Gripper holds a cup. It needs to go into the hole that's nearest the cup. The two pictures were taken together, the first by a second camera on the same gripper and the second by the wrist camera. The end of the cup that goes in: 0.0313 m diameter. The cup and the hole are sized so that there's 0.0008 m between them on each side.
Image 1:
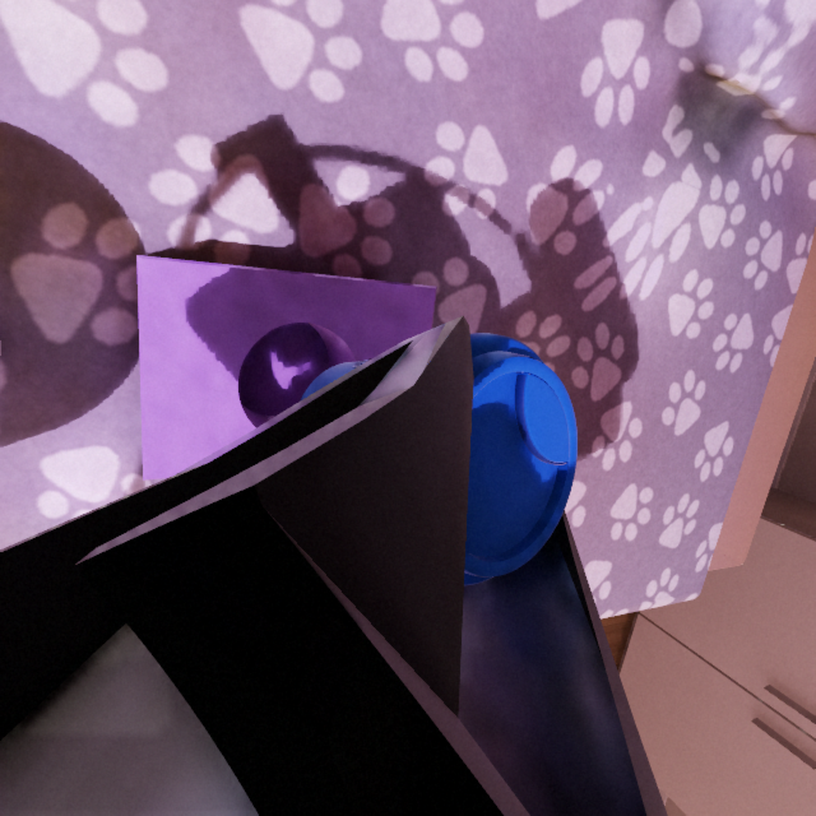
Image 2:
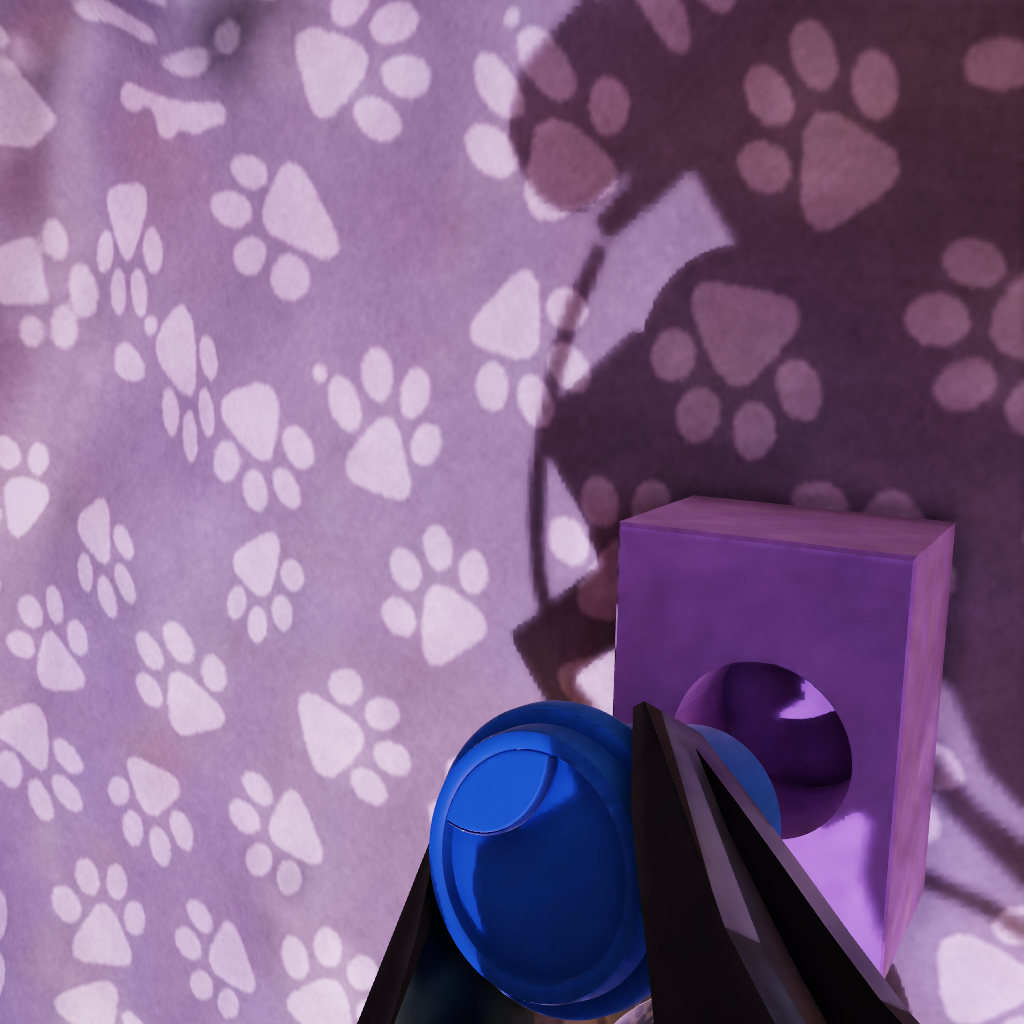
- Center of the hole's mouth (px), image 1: (302, 384)
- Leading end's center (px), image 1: (349, 425)
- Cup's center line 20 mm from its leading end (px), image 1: (407, 440)
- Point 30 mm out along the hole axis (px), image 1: (340, 415)
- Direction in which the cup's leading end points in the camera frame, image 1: [-0.63, -0.11, 0.77]
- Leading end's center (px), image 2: (701, 813)
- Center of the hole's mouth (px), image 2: (758, 750)
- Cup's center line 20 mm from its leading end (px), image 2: (633, 833)
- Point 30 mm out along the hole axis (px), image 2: (697, 812)
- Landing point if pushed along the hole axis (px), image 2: (767, 745)
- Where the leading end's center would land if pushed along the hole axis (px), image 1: (306, 390)

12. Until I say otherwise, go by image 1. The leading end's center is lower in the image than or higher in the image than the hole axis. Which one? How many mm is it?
1.7 mm lower

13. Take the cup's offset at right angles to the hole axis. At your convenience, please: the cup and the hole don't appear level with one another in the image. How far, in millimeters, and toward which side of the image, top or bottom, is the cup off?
Toward the bottom, 1.7 mm

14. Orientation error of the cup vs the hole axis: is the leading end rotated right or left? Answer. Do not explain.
Left

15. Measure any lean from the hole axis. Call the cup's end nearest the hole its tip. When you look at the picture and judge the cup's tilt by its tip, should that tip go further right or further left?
The tip should go further right.

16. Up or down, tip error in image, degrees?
Down 7°

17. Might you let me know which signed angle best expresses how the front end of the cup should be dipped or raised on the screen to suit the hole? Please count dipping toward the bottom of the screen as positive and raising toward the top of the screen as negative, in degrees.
-7°

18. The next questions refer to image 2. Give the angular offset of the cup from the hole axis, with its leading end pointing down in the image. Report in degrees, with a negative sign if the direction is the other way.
12

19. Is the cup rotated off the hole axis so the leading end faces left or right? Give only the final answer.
Right
